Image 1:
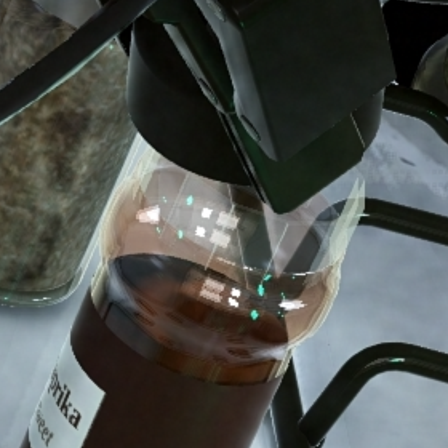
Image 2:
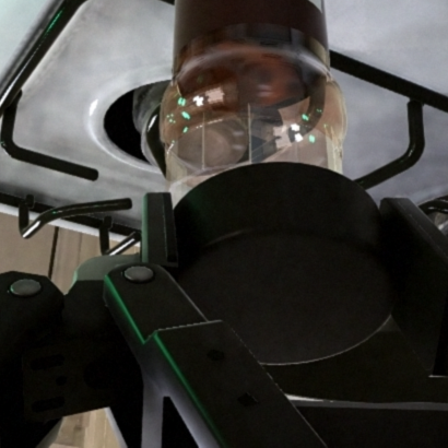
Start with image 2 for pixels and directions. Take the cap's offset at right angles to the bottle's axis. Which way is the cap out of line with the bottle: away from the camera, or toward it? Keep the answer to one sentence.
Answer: It is out of line toward the camera.
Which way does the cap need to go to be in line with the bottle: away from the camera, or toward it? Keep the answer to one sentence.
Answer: It needs to go away from the camera.
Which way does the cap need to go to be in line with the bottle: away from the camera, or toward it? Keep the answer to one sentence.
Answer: It needs to go away from the camera.
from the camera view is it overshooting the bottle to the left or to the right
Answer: to the right
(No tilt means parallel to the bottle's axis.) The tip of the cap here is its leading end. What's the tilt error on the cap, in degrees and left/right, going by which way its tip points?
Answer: 3.5° left
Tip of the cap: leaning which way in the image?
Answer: Left
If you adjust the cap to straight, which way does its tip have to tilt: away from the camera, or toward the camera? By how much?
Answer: Toward the camera, 18.3 degrees
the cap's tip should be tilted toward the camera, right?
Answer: yes
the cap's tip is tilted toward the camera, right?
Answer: no
